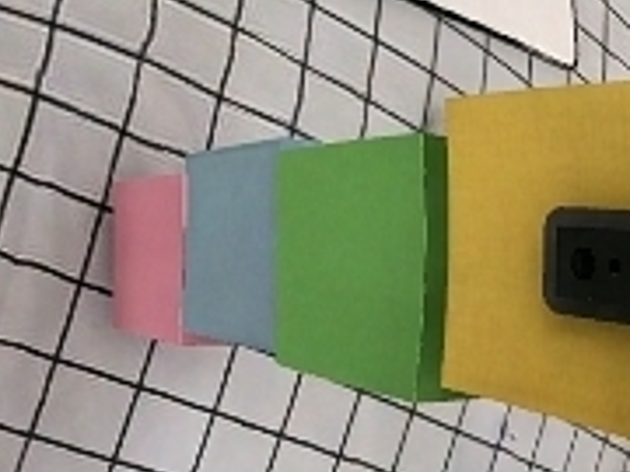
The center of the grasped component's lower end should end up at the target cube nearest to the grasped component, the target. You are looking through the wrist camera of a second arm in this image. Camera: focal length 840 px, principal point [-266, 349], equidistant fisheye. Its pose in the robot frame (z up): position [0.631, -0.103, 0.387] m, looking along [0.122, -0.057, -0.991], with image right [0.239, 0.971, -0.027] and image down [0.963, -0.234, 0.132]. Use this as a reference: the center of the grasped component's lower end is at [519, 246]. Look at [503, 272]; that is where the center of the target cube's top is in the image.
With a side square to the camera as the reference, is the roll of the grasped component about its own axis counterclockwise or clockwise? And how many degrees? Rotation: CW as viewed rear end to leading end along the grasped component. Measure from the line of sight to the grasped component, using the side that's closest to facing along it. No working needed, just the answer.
Counterclockwise, 1.0 deg
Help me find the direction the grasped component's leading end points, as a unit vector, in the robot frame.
[-0.04, -0.08, -1.00]
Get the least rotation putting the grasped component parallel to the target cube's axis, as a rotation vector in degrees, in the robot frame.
[5, -2, 0]
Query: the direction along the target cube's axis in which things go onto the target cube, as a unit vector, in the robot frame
[0.00, 0.00, -1.00]
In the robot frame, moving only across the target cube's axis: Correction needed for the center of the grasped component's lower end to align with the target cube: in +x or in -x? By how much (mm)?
+x, 7.6 mm
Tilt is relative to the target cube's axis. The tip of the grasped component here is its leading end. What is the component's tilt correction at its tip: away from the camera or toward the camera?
The tip needs 4.9° away from the camera.
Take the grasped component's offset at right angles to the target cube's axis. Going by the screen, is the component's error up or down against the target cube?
The error is up on the screen.
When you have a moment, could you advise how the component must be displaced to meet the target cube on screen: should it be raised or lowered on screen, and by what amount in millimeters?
Lowered, 7.2 mm
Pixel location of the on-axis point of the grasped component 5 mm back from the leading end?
[532, 247]
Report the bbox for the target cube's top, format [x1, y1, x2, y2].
[414, 129, 568, 405]
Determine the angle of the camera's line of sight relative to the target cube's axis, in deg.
50.9 deg
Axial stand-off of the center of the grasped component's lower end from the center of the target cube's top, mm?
7.8 mm
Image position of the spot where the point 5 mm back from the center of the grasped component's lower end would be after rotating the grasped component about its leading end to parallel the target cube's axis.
[532, 247]
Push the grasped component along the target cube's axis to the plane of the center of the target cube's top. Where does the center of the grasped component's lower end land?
[499, 245]
